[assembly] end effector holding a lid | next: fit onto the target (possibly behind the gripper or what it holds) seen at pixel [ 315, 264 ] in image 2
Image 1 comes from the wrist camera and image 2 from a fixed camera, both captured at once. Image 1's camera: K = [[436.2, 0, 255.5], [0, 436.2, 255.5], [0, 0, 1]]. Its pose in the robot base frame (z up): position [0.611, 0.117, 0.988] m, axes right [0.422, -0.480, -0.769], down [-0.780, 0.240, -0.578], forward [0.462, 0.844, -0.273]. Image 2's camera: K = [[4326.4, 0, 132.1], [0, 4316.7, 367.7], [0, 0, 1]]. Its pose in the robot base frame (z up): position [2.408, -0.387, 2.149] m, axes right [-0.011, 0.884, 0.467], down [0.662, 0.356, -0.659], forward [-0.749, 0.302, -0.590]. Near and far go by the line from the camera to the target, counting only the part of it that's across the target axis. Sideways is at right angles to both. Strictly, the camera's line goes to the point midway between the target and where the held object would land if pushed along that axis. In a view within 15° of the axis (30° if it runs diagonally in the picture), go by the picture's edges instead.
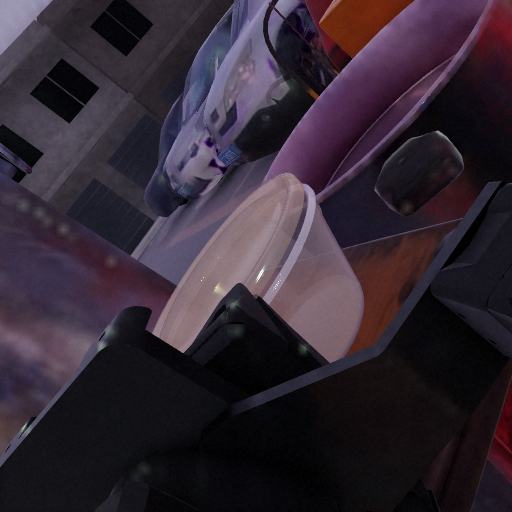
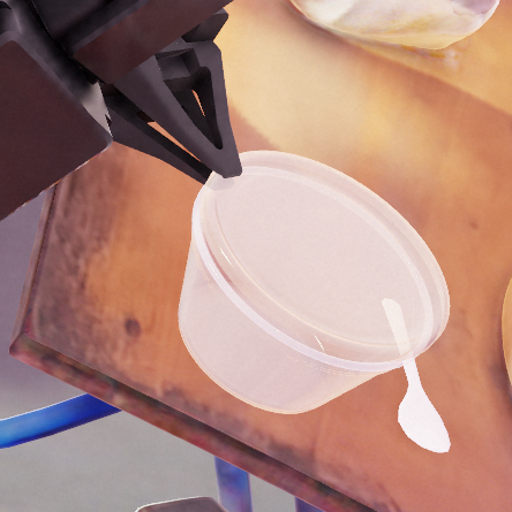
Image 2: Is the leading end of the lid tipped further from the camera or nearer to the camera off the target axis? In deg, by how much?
0°
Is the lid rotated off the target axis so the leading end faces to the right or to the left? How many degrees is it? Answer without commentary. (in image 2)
right, 1°
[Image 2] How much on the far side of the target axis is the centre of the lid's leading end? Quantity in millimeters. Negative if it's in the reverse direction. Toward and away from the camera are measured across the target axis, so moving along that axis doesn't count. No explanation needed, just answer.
2.2
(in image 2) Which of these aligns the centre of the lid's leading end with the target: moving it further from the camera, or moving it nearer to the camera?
nearer
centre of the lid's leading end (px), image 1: (222, 276)
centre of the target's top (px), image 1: (229, 277)
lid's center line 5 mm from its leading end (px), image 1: (215, 272)
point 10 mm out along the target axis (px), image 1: (216, 267)
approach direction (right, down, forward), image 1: [0.77, 0.58, 0.27]
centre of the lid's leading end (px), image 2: (321, 259)
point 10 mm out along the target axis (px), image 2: (325, 251)
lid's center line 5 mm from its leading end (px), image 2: (326, 253)
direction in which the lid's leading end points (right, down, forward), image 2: [-0.46, 0.67, 0.58]
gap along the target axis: 3.3 mm
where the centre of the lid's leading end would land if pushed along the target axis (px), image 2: (318, 264)
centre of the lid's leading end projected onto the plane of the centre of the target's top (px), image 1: (226, 279)
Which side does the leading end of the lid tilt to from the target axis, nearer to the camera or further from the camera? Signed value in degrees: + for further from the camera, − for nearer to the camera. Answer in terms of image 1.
1
